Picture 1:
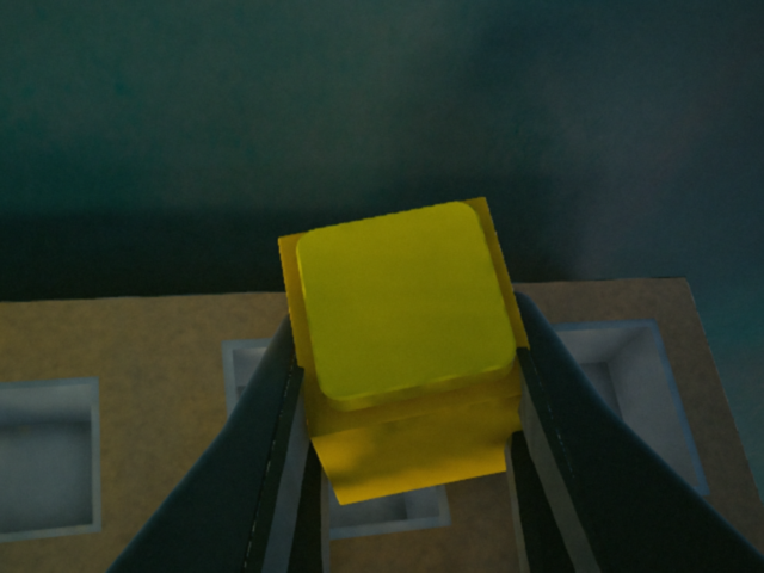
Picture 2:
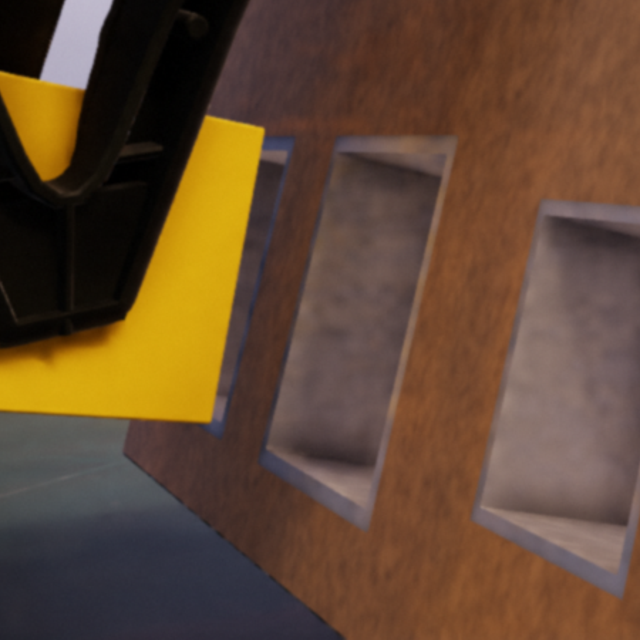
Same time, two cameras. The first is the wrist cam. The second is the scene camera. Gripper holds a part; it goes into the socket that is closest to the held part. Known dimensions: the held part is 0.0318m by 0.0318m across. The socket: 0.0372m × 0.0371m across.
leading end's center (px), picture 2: (163, 262)

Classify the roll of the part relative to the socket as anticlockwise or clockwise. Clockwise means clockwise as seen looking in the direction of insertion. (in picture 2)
anticlockwise

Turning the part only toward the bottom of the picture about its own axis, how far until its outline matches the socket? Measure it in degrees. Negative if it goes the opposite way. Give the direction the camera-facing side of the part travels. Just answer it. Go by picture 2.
+1.9
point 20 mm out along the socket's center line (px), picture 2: (173, 278)
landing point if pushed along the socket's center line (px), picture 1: (386, 432)

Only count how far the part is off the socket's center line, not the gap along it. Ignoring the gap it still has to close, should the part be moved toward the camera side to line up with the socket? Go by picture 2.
Yes
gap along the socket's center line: 19.1 mm
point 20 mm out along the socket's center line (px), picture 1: (355, 397)
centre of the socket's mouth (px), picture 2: (350, 312)
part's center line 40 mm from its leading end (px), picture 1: (402, 304)
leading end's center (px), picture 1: (411, 401)

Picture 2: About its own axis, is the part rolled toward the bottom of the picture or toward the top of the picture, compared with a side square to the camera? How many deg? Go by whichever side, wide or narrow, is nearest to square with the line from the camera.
down, 0.5°

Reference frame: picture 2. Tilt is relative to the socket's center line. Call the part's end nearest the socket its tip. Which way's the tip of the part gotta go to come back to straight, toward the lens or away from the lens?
Toward

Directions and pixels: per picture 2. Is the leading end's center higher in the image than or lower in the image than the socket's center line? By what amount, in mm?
higher, 1.5 mm

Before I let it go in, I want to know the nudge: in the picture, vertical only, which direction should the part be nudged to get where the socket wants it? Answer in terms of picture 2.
Down

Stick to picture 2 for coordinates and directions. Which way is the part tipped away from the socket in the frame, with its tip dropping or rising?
rising
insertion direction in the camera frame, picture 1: [-0.23, 0.45, 0.86]
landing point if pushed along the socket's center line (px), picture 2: (324, 294)
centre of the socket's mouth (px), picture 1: (334, 431)
